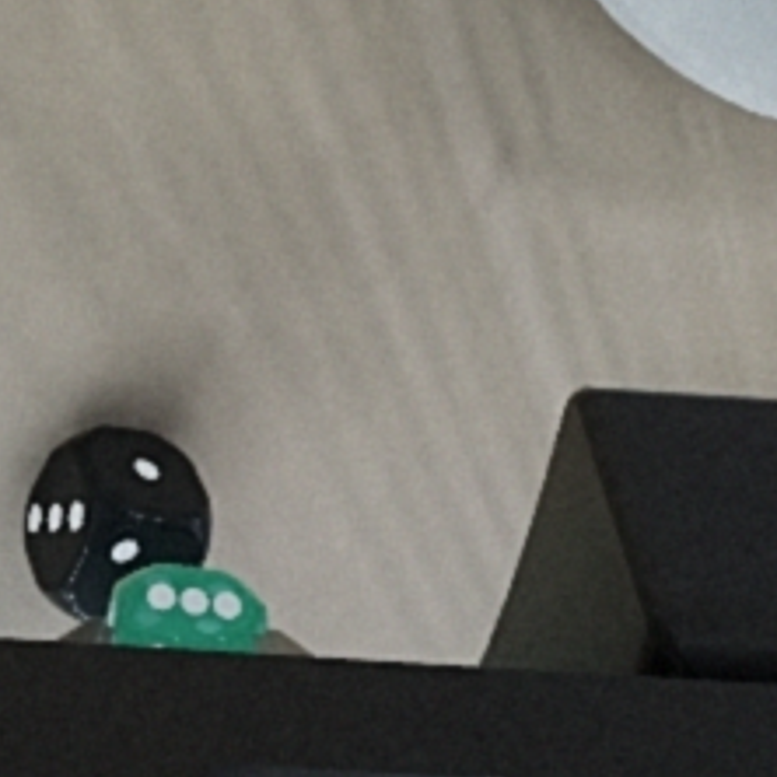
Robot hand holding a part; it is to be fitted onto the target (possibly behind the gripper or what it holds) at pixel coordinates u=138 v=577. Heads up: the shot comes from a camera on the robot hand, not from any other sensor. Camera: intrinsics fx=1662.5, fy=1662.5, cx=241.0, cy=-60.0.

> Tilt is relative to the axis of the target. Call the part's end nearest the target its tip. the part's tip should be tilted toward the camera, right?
no
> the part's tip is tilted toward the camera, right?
yes
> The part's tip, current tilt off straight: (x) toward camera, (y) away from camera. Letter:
x
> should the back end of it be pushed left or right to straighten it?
right
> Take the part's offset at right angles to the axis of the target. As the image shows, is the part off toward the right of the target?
Yes
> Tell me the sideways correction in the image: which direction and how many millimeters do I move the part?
Left, 3 mm
